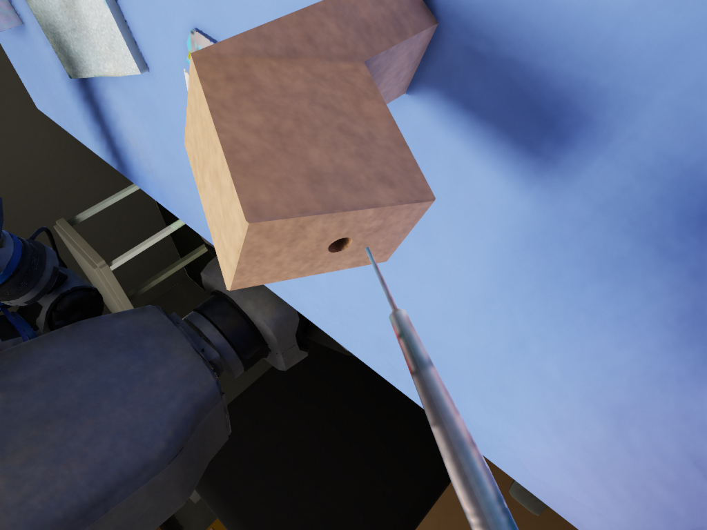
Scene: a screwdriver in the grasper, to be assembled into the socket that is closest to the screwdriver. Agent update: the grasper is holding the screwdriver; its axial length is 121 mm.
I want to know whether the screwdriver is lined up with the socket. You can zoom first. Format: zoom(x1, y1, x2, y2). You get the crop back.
zoom(290, 180, 450, 340)
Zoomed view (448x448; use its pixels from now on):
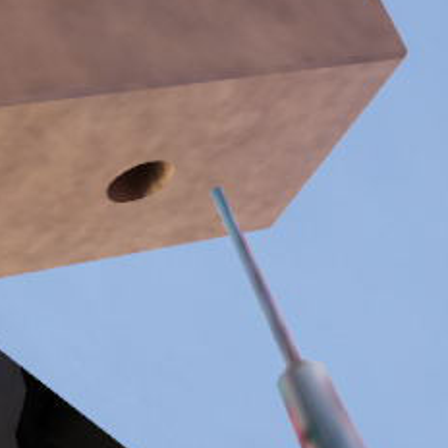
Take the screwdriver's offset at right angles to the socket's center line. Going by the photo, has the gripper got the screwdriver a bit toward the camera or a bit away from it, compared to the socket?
A bit away from the camera, 4 mm.
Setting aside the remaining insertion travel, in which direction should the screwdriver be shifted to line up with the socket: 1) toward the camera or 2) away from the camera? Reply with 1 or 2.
1
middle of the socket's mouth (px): (140, 182)
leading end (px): (215, 189)
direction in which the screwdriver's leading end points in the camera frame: [-0.37, -0.85, 0.38]
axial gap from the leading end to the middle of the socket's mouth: 2 mm
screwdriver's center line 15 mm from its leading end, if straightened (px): (278, 332)
